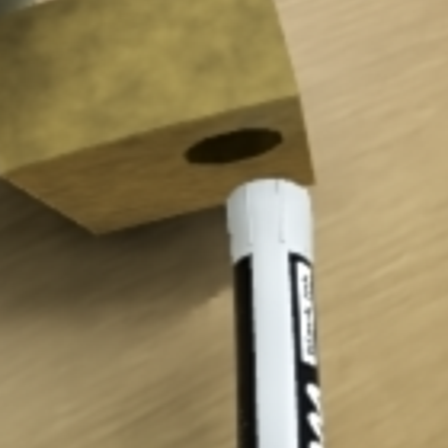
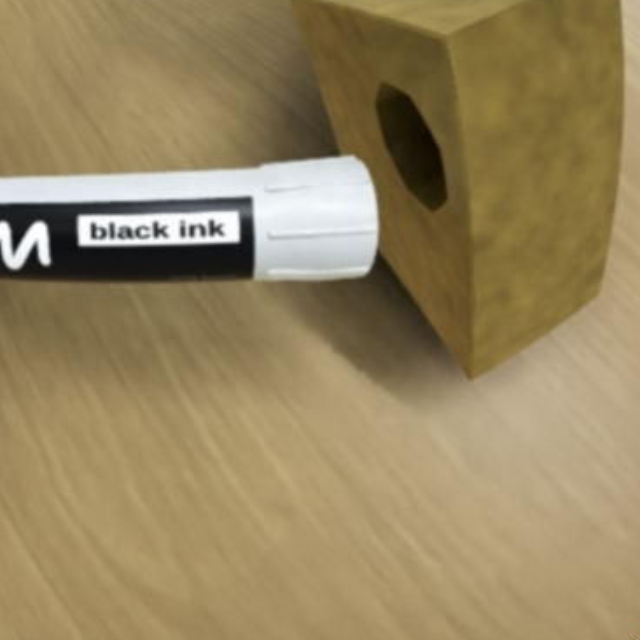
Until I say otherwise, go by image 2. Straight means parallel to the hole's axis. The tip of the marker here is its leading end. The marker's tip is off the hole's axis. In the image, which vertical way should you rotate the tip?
Up
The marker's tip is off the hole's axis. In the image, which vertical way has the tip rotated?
Down
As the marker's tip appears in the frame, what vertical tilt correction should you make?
Tip tilted up
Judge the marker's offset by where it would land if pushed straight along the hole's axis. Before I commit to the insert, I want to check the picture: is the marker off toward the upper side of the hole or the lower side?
It's off toward the lower side in the picture.
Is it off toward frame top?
No
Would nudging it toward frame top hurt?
No
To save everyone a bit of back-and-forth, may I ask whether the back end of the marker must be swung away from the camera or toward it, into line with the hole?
Away
